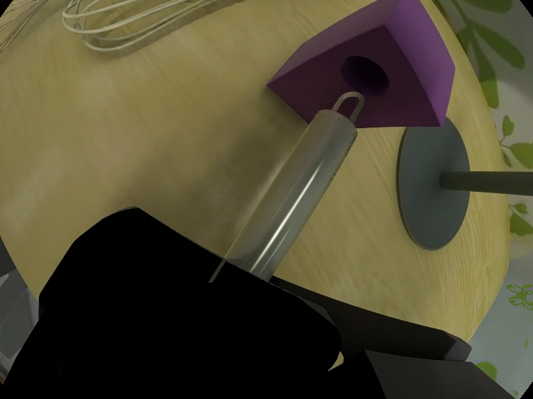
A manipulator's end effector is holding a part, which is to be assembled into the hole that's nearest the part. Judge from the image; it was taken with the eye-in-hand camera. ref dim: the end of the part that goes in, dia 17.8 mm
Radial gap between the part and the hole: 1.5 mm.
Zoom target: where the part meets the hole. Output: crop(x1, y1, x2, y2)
crop(220, 10, 410, 200)
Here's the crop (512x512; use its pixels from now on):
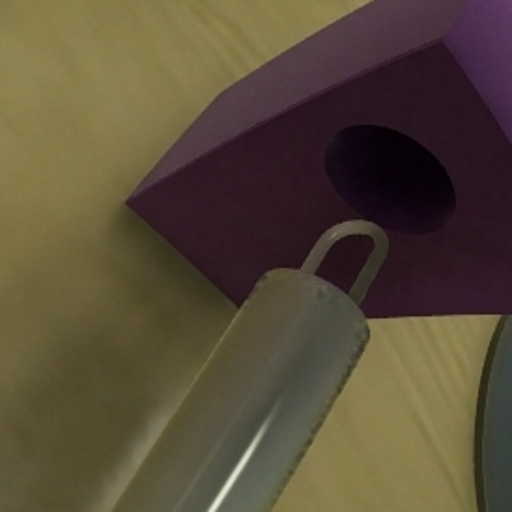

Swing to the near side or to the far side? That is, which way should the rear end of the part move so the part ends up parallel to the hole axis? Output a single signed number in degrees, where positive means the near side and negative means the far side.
1

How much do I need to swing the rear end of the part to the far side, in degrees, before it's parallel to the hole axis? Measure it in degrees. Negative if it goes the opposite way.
-1

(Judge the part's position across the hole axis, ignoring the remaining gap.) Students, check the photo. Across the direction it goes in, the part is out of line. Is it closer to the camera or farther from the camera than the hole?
Farther

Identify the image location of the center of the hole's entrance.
(388, 182)

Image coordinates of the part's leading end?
(365, 222)

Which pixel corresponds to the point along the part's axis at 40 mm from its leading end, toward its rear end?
(242, 432)

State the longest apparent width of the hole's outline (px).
144 px

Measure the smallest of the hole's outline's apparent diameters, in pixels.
92 px

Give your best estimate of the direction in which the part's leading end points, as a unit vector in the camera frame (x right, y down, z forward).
[0.53, -0.84, 0.05]

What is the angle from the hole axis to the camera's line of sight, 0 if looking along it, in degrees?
47°

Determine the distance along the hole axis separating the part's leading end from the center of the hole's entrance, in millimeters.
2.6 mm

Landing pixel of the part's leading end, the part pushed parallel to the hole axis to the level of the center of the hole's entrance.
(372, 212)
